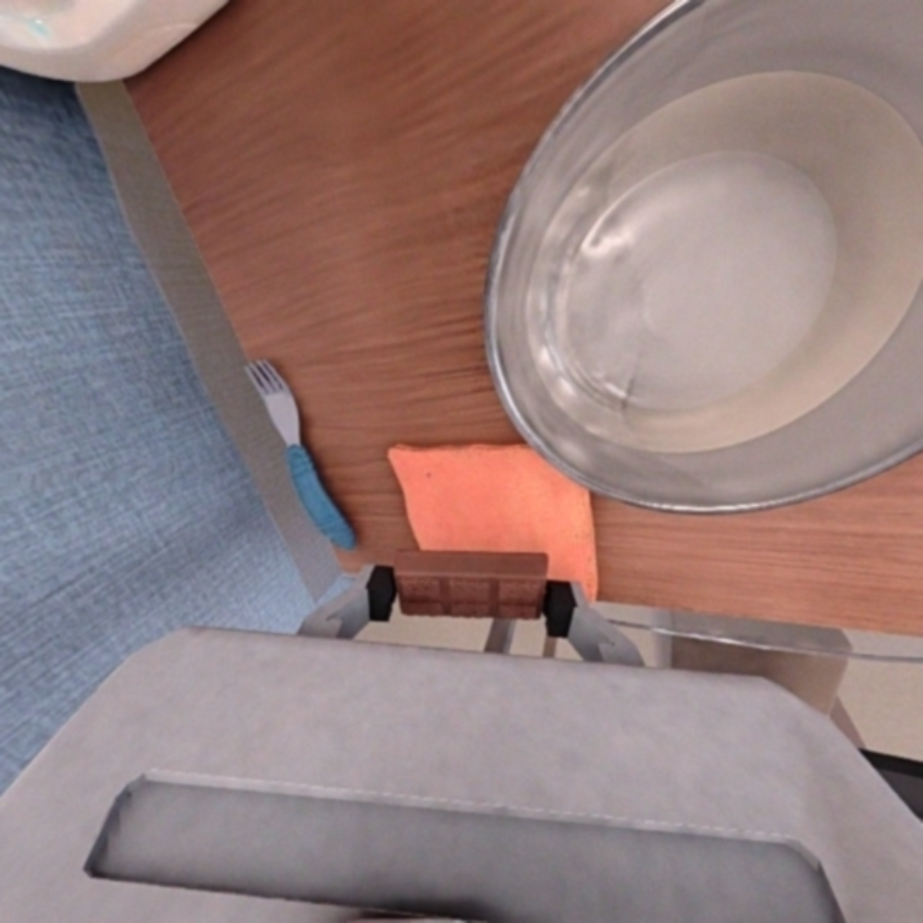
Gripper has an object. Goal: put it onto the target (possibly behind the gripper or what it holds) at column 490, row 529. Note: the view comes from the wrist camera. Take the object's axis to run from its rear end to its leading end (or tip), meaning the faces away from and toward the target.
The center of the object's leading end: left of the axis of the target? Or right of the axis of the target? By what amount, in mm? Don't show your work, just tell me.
0.5 mm right
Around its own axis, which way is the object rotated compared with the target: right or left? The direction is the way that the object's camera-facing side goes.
right
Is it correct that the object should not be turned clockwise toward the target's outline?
Yes
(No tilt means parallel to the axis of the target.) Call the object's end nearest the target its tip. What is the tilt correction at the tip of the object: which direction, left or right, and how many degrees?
Right, 16°
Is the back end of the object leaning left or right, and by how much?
Right, 16°
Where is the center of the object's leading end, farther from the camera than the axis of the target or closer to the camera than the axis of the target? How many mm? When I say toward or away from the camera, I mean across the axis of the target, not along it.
2.3 mm closer
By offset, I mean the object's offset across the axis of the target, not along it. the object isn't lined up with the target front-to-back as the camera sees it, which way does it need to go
back, away from the camera
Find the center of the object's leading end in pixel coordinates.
(470, 578)
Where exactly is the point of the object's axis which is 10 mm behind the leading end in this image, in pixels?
(469, 596)
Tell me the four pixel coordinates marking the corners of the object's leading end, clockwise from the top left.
(393, 548), (548, 552), (541, 605), (402, 600)
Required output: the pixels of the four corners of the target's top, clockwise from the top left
(384, 449), (581, 436), (595, 610), (431, 590)
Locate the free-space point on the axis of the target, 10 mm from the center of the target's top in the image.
(485, 541)
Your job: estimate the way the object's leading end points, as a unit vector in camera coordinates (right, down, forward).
[0.06, -0.50, 0.86]
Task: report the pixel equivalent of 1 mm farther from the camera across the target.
1.4
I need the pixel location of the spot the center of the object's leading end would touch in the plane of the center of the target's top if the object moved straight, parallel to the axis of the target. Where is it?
(492, 527)
